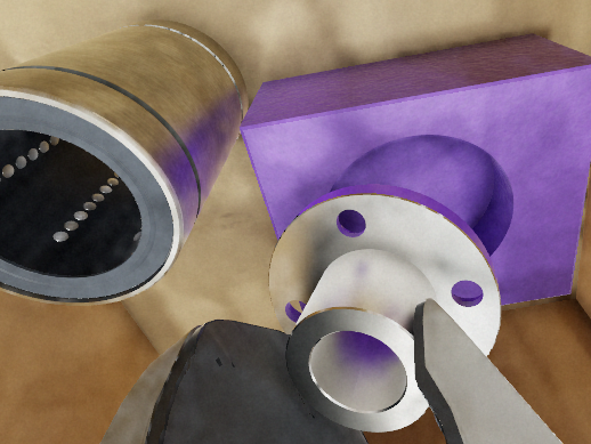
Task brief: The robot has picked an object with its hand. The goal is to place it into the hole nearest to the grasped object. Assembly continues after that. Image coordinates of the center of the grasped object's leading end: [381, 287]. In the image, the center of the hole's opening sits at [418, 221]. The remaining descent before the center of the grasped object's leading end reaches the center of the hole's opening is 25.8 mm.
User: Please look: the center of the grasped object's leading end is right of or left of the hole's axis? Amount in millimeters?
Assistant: left, 14.2 mm
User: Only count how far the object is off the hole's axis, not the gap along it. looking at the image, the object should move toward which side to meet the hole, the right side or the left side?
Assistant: the right side
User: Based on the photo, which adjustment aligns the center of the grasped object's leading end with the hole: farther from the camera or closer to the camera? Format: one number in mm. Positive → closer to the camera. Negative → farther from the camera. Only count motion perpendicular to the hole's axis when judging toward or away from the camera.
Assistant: -3.7
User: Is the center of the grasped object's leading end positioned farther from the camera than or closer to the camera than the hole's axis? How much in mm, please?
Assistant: closer, 3.7 mm
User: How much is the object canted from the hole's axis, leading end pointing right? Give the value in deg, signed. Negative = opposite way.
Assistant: +14
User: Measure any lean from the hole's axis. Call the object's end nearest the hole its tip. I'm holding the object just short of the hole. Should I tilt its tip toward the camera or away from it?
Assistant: Toward the camera.
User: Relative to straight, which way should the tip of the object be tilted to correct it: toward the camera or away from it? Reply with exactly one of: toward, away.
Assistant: toward
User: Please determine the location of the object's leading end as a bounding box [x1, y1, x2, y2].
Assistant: [278, 184, 497, 377]
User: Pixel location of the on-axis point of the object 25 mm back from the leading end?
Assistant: [358, 368]
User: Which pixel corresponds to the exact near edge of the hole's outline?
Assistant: [401, 138]
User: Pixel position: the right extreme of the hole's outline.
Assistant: [513, 200]
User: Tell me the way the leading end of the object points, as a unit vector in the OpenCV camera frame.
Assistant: [0.23, -0.28, 0.93]
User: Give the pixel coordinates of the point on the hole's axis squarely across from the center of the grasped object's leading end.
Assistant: [439, 285]
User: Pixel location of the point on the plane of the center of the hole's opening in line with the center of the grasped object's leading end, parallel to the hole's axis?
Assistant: [371, 222]
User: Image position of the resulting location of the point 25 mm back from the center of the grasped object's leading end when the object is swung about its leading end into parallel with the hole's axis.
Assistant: [396, 389]
